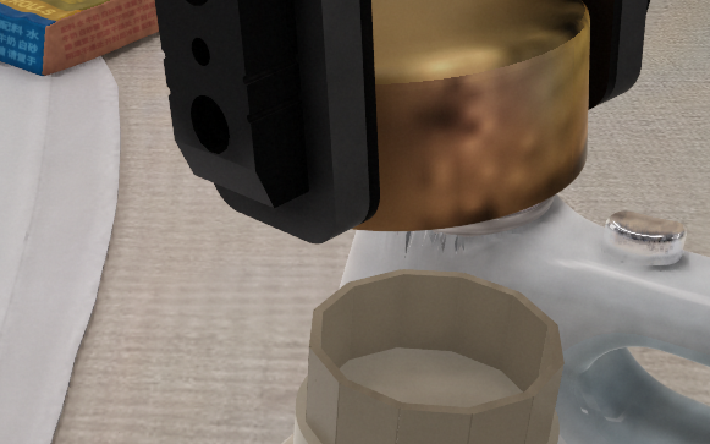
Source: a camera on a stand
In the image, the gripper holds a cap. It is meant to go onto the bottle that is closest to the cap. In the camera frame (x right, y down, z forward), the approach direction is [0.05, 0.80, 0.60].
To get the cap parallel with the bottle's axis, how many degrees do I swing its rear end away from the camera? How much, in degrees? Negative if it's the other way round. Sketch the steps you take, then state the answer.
Leading end at [416, 162]
10 mm back along its center line: [413, 86]
If it were straight, that would be at [423, 88]
The difference has a component of 2.4 px away from the camera
At about 3.41 px/mm, that's 2.4 / 3.41 = 0.7 mm
Its rear end leans asin(0.7 / 10) = 4° that way, so its leading end points towards the camera
=> -4
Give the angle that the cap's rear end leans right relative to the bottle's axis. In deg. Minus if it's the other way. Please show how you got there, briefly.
Leading end at [416, 162]
10 mm back along its center line: [413, 86]
If it were straight, that would be at [423, 88]
The difference has a component of 10.0 px left
At about 8.34 px/mm, that's 10.0 / 8.34 = 1.2 mm
Its rear end leans asin(1.2 / 10) = 7° that way, so its leading end points right
=> -7
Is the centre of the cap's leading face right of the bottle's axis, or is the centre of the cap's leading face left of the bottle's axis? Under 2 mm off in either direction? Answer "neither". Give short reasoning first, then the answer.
Leading end at [416, 162], bottle at [435, 335]
Gap along the axis ≈ 26.0 mm
Pushed straight on, it lands at [401, 330]
Its miss has a component of 34.3 px left
Scale that way ≈ 7.35 px/mm
Offset = 34.3 / 7.35 = 4.7 mm
=> left
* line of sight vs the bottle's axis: 55°
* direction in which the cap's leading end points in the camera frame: [0.15, 0.85, 0.51]
